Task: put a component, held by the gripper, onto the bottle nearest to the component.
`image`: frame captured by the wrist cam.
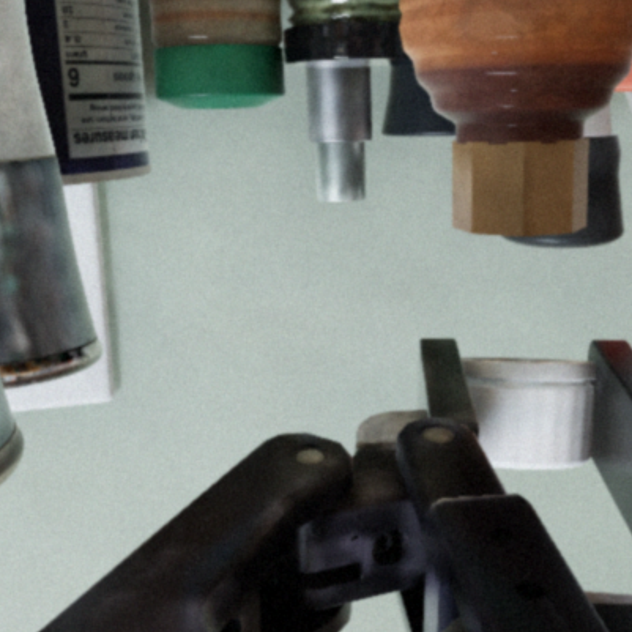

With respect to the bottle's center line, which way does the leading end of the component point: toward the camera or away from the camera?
away
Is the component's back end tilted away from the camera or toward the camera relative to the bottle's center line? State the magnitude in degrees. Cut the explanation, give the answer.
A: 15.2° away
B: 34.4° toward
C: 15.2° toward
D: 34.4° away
C
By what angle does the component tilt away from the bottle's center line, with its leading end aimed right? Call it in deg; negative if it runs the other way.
-0.4
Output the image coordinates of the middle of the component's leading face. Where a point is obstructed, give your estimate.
[517, 359]
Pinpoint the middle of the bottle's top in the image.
[518, 226]
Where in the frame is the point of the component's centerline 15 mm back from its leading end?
[517, 436]
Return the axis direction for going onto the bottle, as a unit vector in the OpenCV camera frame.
[-0.03, -0.98, -0.19]
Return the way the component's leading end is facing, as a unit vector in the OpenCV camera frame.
[0.02, -1.00, 0.07]
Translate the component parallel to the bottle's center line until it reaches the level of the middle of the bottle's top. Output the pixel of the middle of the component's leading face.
[519, 225]
